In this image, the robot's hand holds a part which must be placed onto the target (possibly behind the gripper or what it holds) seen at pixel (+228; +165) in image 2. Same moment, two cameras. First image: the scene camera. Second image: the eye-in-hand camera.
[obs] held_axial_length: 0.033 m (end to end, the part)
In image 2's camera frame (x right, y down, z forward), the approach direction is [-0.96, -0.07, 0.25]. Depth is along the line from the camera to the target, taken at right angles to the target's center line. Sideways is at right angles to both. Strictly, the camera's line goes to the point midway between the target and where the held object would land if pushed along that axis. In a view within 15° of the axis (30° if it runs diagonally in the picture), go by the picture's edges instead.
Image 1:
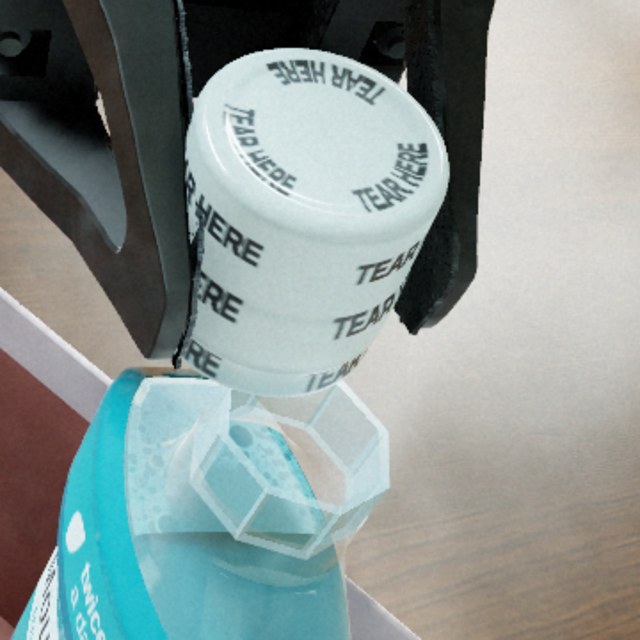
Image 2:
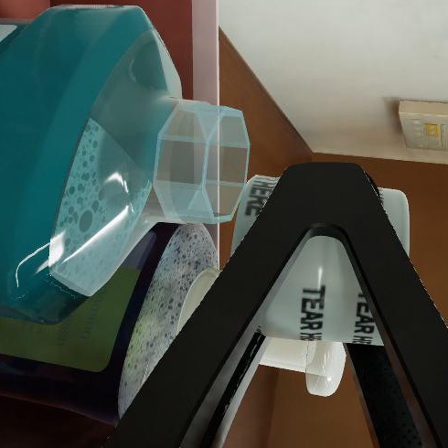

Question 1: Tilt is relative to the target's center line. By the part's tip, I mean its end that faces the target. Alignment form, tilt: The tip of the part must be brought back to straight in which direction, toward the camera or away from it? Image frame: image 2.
The tip must be brought back 11.2° away from the camera.

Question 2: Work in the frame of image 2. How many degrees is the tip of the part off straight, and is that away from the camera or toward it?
11.2°, toward the camera

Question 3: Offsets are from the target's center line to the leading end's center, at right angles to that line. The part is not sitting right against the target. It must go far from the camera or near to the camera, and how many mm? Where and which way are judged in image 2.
Far from the camera, by 1.3 mm.

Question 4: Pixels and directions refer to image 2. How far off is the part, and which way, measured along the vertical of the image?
17.4 mm toward the bottom

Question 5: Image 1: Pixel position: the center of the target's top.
[305, 432]

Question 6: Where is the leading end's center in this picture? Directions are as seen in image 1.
[259, 306]

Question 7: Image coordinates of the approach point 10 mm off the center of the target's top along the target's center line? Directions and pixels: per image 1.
[337, 385]

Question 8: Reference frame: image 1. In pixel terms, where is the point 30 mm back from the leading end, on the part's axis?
[320, 149]

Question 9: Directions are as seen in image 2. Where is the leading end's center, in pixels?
[243, 250]

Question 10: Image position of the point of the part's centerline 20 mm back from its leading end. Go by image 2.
[339, 260]

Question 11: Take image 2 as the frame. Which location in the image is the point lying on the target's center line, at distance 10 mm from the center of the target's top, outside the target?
[271, 169]

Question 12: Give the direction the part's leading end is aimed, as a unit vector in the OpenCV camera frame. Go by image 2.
[-0.99, -0.09, 0.06]

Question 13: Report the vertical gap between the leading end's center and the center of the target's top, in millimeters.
6.3 mm

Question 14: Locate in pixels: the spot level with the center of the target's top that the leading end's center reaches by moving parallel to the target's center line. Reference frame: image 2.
[214, 246]

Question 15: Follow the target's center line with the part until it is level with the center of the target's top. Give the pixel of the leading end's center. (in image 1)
[242, 336]
